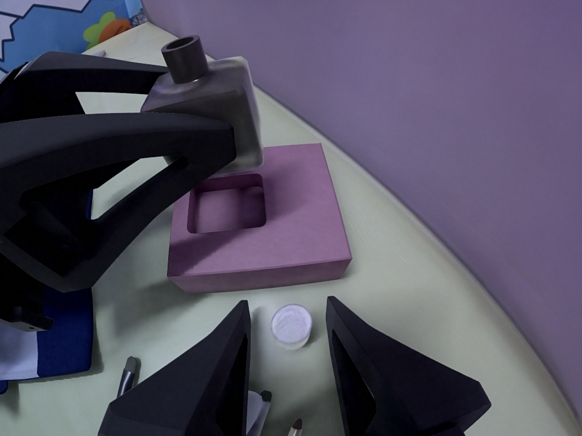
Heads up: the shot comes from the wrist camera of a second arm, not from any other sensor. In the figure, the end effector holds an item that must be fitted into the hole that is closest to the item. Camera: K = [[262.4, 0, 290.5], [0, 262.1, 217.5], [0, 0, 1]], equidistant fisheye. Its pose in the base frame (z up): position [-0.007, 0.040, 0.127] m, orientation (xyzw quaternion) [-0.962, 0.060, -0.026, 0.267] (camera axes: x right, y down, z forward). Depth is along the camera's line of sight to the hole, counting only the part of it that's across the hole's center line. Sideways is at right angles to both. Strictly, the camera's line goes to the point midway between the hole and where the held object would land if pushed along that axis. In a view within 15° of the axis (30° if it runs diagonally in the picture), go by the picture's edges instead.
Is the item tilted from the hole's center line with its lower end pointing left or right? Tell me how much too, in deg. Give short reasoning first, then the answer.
Lower end at (221, 150)
30 mm back along its center line: (196, 81)
If it were straight, that would be at (204, 80)
The difference has a component of 7.8 px left
At about 3.4 px/mm, that's 7.8 / 3.4 = 2.3 mm
Its top leans asin(2.3 / 30) = 4° that way, so its lower end points right
Answer: 4 degrees right
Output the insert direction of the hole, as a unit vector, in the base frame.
[0.00, 0.00, -1.00]
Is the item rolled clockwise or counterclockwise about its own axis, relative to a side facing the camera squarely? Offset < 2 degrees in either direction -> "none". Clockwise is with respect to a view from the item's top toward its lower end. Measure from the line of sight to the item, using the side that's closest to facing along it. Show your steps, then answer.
Across its lower end, its midline runs from (181, 157) to (263, 144)
Square to the camera, that would run from (181, 166) to (261, 135)
So it's rolled about 17° clockwise
Answer: clockwise
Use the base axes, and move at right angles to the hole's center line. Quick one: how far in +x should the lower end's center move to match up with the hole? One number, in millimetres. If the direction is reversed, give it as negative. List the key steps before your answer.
Move right ≈ -4.1 mm, along [0.97, 0.24, 0.00]
Move away from the camera ≈ 0.4 mm, along [-0.24, 0.97, 0.00]
x: -4.1 × 0.97 + 0.4 × -0.24 = -4.1 mm
Answer: -4.1
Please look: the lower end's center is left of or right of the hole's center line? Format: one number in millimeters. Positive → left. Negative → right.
-4.1
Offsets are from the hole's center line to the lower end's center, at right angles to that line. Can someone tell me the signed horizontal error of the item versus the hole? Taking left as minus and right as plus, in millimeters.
+4.1 mm
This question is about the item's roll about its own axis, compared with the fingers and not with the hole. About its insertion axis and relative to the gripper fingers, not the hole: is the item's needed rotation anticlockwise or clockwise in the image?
anticlockwise
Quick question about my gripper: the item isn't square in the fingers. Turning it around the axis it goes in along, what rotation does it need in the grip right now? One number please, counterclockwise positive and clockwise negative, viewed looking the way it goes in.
12°
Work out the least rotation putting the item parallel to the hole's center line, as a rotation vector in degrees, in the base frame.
[0, 4, 0]
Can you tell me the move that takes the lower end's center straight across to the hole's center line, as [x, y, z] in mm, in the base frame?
[-4.1, -0.6, 0.0]
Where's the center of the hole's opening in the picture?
(225, 201)
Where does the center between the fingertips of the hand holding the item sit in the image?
(228, 113)
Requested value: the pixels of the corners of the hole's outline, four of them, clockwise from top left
(191, 180), (262, 172), (267, 226), (185, 234)
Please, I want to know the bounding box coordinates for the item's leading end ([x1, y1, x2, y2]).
[176, 122, 265, 184]
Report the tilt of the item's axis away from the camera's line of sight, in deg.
48
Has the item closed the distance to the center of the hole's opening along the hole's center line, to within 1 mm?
no
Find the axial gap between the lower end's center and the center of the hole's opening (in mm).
31.9
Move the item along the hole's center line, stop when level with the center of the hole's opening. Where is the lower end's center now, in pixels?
(234, 199)
